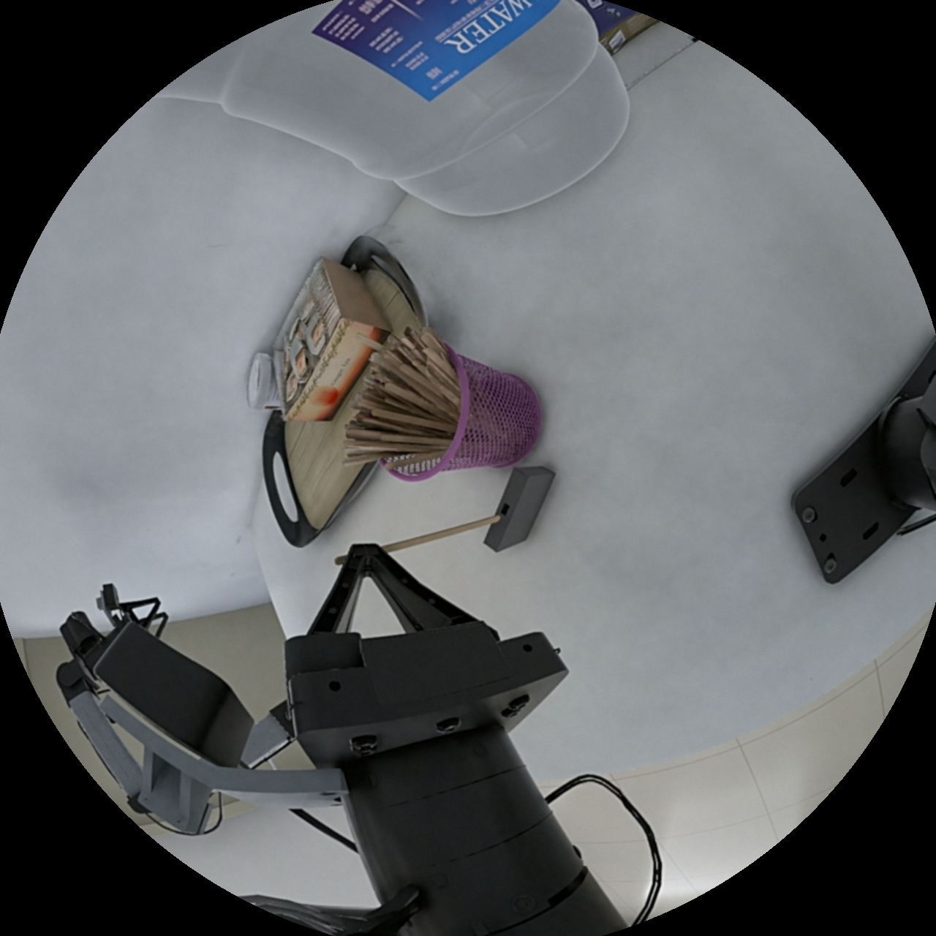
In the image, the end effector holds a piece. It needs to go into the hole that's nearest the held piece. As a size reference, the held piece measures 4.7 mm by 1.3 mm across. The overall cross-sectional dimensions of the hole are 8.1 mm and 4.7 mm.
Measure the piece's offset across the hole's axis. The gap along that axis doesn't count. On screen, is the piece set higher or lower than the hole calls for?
lower

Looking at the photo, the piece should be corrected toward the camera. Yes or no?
No

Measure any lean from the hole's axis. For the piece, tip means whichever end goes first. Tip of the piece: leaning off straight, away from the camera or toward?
Toward

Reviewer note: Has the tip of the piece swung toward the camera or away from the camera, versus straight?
The tip has swung 12° toward the camera.

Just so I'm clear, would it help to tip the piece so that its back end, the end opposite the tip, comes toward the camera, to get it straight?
Yes
